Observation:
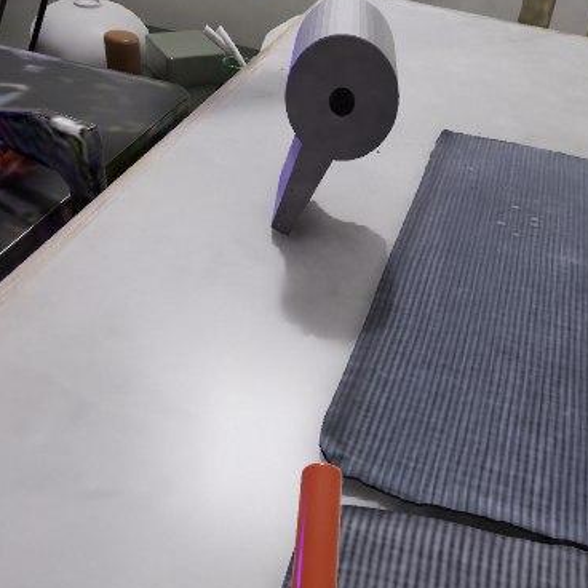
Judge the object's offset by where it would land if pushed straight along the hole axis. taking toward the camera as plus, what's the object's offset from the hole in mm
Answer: +6.3 mm
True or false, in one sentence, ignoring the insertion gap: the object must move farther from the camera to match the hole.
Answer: True, it must move farther from the camera.
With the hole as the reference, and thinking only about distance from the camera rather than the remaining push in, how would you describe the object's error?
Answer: Closer to the camera than the target
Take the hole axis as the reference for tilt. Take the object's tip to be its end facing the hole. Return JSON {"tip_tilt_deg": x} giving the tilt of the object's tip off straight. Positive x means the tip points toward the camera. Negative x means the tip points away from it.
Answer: {"tip_tilt_deg": 10}
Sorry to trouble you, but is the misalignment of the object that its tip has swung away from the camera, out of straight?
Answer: No
